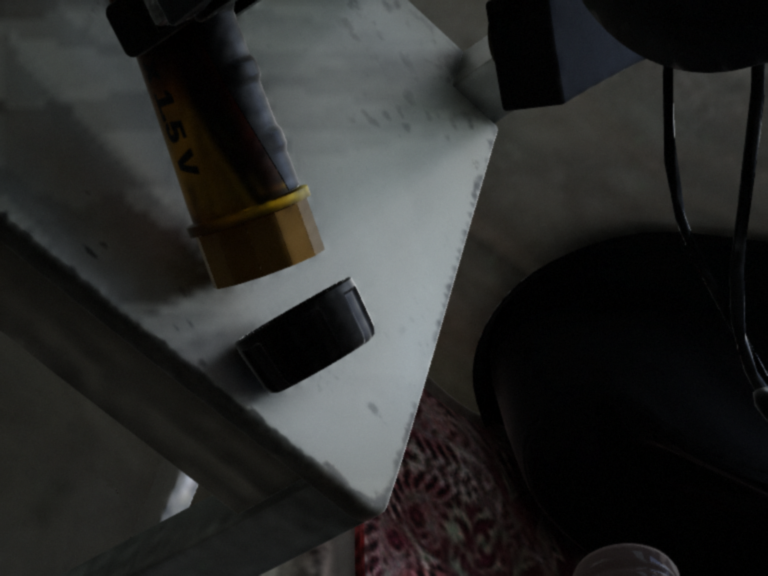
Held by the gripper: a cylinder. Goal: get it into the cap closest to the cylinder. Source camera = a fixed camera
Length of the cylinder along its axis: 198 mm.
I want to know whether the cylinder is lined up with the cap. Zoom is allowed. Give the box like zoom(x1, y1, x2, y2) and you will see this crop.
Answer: zoom(0, 0, 450, 450)
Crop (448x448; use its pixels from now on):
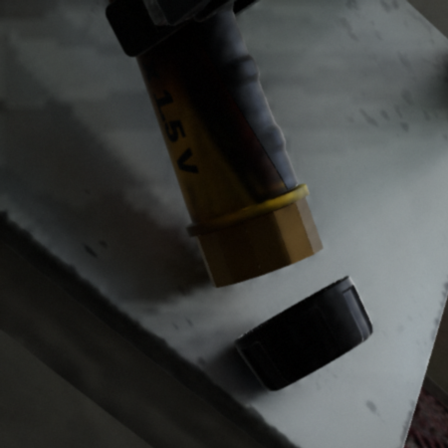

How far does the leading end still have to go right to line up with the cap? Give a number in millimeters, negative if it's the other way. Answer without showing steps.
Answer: 0

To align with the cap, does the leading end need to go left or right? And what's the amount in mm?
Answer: 0 mm

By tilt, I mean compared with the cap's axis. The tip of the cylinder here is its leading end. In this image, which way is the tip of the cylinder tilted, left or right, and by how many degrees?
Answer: Left, 10 degrees

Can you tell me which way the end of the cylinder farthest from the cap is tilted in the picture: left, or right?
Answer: Right

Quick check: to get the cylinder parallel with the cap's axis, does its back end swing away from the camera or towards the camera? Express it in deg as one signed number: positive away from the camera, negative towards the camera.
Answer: 6

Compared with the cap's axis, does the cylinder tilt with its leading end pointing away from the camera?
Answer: yes

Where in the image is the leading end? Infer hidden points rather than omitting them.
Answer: x=268, y=267

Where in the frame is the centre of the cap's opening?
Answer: x=290, y=308

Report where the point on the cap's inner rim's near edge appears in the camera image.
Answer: x=291, y=309

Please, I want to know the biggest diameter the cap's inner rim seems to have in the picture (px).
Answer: 121 px

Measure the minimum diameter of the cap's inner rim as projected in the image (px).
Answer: 3 px

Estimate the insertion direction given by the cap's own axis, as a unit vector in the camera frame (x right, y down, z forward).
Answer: [0.50, 0.87, 0.03]

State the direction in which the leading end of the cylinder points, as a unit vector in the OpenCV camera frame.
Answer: [0.33, 0.93, 0.12]

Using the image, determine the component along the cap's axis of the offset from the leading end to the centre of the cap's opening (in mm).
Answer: 18 mm

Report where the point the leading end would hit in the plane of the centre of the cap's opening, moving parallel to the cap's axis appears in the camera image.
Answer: x=291, y=307

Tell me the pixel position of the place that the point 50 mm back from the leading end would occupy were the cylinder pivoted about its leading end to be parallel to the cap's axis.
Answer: x=204, y=156

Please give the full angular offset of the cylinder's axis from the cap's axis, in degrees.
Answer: 11°
